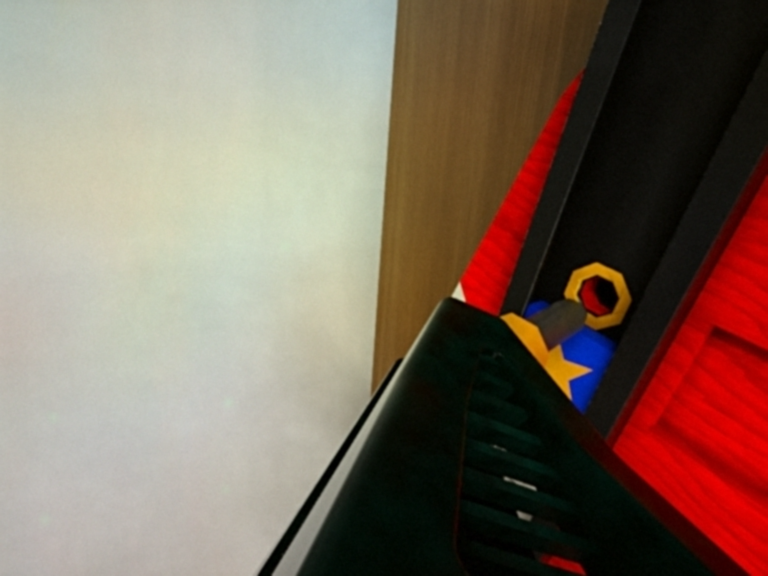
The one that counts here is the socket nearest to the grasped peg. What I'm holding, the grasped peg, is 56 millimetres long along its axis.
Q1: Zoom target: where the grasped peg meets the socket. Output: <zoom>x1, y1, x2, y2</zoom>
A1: <zoom>430, 220, 630, 420</zoom>
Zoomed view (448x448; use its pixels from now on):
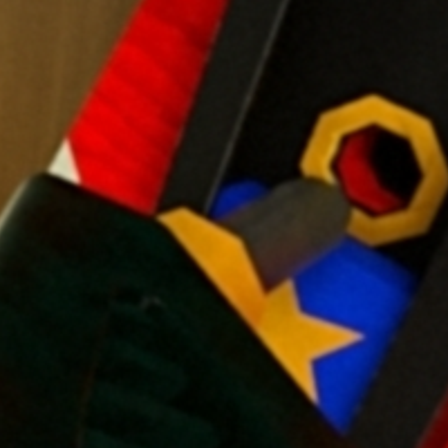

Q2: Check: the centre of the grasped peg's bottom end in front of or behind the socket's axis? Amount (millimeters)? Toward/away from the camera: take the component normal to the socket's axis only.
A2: Behind, 2 mm

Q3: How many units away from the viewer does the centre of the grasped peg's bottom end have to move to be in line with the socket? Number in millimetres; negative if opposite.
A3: -2

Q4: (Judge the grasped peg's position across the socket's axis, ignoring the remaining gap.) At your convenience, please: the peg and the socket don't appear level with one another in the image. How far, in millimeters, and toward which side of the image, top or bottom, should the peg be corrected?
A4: Toward the top, 3 mm

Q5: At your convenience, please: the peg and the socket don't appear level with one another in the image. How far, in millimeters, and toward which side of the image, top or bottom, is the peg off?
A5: Toward the bottom, 3 mm

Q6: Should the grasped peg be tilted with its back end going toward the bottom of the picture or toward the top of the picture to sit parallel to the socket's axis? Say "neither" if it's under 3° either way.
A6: Up

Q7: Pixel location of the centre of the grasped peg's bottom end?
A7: (322,206)

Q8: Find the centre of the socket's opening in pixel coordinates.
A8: (371,171)

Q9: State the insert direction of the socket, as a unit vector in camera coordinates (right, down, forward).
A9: [0.79, -0.12, 0.60]

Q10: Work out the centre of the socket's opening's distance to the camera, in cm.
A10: 14.2 cm

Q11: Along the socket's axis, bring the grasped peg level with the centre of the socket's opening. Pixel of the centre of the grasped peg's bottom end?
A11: (362,195)

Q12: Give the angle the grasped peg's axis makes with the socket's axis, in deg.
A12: 8°
